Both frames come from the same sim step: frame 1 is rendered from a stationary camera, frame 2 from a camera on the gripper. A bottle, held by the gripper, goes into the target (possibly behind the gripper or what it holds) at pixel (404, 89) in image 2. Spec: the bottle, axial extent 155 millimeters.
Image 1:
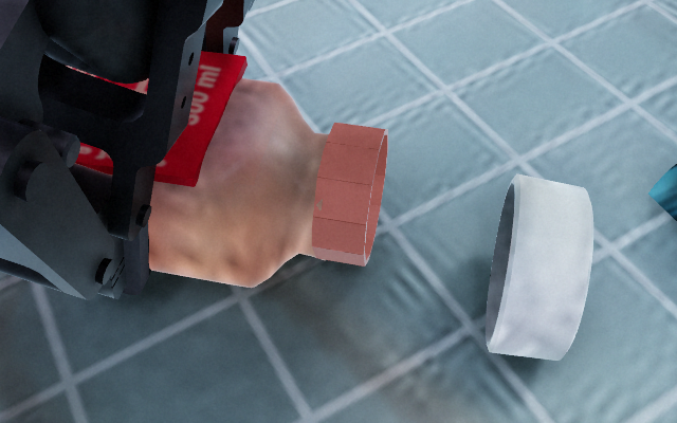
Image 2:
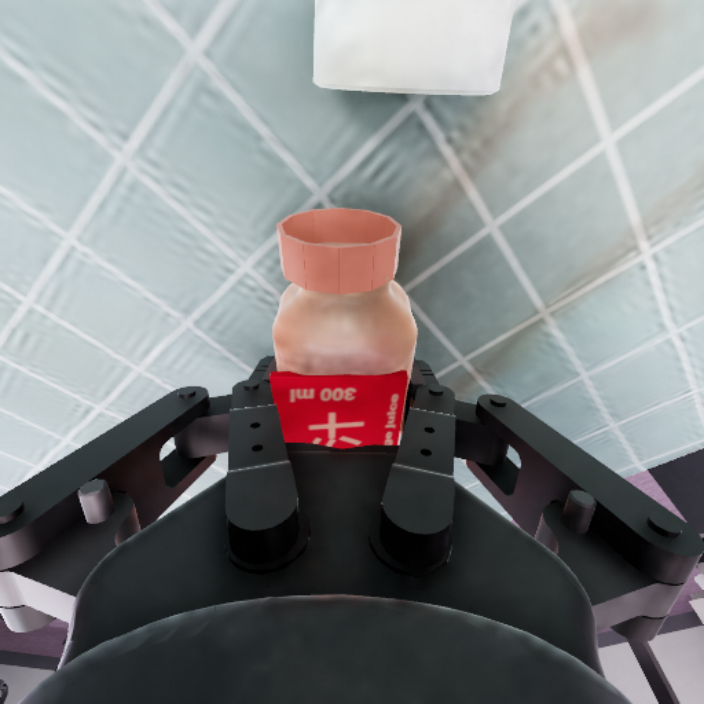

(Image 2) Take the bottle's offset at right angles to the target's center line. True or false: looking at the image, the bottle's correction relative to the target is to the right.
True
